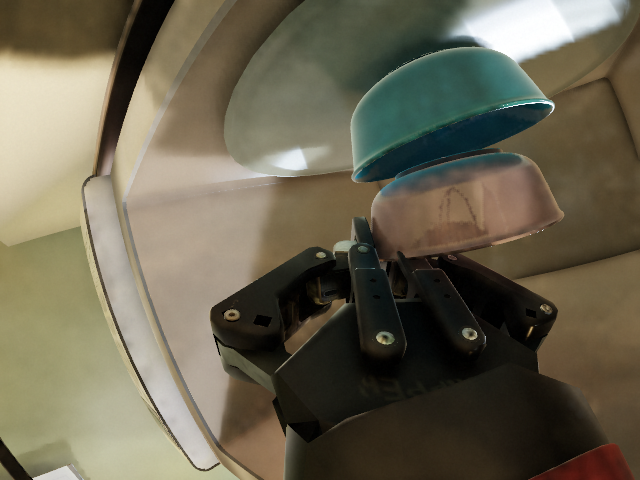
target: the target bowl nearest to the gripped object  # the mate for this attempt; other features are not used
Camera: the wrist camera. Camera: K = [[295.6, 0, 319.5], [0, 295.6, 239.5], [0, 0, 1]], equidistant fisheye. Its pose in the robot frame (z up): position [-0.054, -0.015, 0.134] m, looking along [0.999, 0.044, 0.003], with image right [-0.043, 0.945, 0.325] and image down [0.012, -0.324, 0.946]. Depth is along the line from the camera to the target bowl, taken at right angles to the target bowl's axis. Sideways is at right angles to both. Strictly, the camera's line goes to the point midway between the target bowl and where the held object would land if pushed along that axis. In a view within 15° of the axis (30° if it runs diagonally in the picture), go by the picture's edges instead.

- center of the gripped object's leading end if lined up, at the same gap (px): (459, 157)
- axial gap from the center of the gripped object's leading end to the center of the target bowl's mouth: 6.3 mm
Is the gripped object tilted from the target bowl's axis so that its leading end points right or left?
right
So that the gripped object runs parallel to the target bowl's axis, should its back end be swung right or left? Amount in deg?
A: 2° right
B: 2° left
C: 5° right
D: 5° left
C
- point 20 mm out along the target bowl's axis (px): (468, 182)
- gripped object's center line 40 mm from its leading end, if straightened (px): (471, 230)
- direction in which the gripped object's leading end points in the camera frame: [-0.24, -0.97, -0.03]
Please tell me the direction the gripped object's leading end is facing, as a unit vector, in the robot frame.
[-0.03, 0.09, -1.00]
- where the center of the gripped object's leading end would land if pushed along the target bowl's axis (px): (444, 153)
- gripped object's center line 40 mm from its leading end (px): (465, 232)
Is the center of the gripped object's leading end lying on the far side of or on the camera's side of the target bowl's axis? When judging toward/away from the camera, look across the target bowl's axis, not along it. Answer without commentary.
far side
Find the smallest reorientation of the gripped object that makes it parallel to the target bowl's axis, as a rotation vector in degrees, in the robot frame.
[-5, -2, 0]
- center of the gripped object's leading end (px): (448, 163)
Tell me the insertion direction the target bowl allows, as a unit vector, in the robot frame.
[0.00, 0.00, -1.00]
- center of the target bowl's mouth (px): (454, 146)
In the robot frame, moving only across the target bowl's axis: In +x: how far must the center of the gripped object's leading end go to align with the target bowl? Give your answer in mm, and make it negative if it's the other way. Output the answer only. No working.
-13.6
